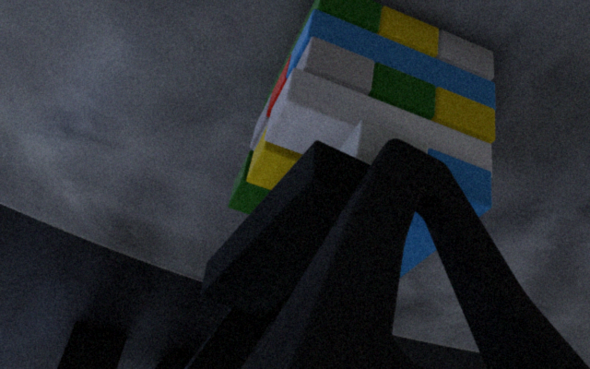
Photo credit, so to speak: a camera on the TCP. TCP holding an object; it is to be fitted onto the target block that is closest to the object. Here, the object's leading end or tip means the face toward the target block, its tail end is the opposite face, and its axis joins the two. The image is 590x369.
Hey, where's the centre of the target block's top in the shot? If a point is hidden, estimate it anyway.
[282, 176]
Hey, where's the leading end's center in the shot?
[286, 220]
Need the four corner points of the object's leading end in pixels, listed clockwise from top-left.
[316, 137], [385, 170], [264, 282], [205, 261]
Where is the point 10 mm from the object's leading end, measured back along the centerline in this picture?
[283, 258]
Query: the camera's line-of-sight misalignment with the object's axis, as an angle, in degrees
52°
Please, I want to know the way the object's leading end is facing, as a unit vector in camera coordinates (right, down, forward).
[0.05, -0.75, 0.66]
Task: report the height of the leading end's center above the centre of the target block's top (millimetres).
17.7 mm
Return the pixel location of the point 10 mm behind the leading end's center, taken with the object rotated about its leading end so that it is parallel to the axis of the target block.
[278, 260]
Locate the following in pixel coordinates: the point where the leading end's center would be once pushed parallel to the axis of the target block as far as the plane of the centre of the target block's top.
[299, 158]
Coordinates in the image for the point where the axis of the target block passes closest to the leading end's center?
[269, 236]
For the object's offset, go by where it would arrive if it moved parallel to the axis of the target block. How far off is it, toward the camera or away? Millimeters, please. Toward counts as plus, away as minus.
+8.6 mm
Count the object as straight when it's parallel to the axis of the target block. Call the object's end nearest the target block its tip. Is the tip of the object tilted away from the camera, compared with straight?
Yes
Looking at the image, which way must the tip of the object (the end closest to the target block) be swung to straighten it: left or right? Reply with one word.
right
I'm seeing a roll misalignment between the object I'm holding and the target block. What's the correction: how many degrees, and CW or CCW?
10° CCW
